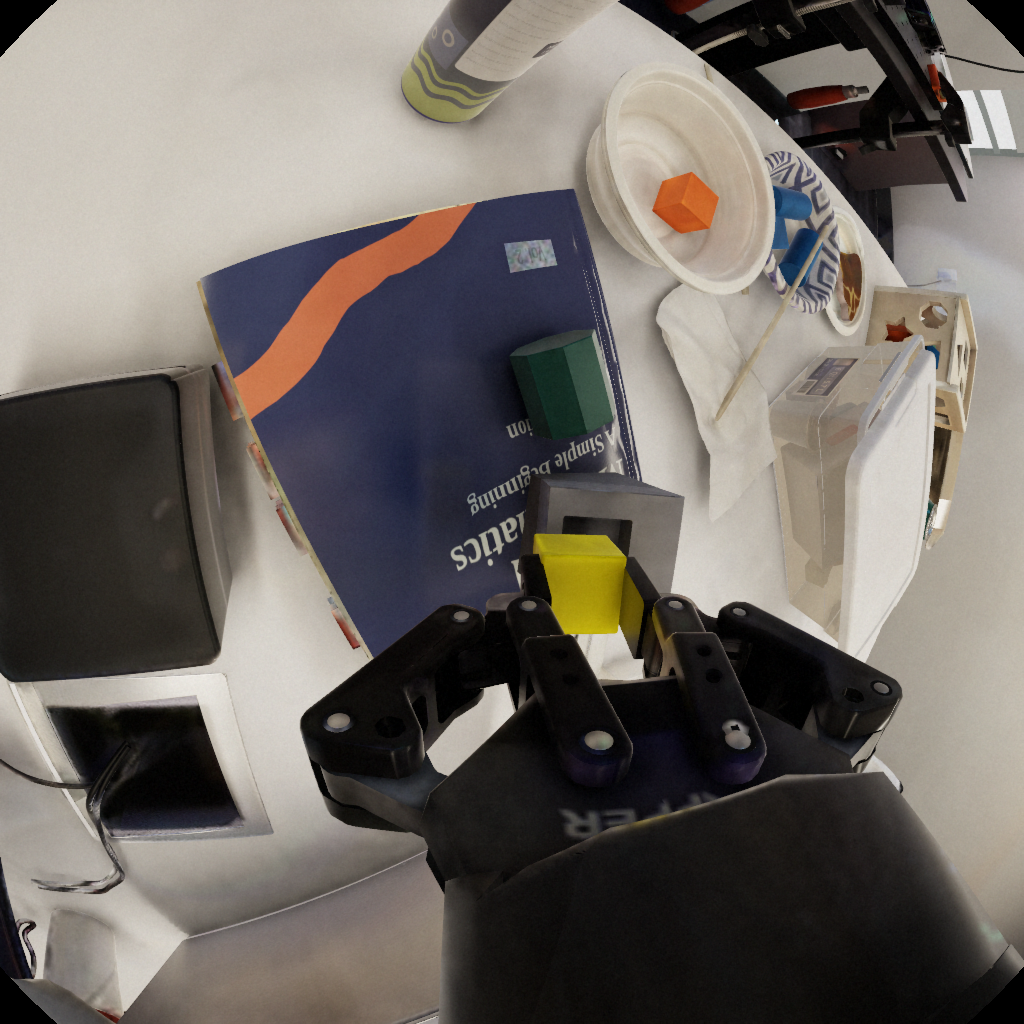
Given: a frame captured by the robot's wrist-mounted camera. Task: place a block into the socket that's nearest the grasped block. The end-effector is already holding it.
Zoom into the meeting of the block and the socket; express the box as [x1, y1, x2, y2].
[460, 430, 680, 650]
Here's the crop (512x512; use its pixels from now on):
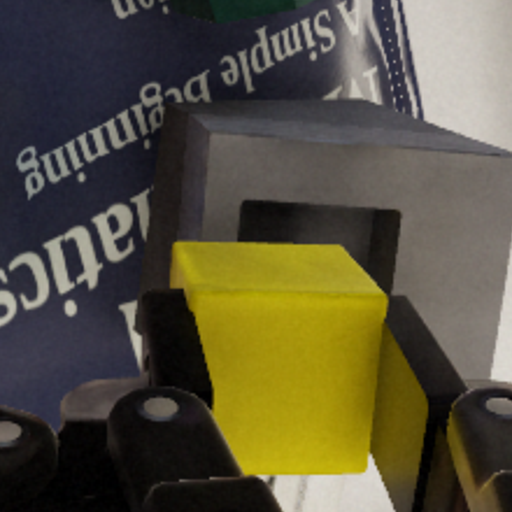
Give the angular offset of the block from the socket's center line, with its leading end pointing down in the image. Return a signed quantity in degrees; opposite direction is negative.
-2
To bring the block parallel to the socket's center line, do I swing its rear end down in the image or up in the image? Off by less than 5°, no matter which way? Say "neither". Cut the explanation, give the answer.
neither
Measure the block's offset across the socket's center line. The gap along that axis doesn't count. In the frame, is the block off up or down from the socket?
down
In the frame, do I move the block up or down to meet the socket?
up
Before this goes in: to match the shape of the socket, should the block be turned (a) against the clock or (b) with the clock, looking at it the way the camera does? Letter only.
b
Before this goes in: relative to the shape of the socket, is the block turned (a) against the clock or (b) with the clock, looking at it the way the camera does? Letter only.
a
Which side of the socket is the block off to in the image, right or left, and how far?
Left, 13.9 mm
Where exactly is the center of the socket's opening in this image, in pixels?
[314, 285]
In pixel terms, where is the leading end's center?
[252, 324]
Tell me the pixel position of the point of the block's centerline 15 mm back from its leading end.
[267, 354]
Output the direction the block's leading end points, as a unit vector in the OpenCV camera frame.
[-0.05, -0.21, 0.98]
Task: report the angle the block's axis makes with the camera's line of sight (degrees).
21°
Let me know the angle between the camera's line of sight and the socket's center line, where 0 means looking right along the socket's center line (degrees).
20°
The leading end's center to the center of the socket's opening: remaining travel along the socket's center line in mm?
12.7 mm
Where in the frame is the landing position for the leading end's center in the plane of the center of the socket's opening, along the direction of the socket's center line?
[240, 304]
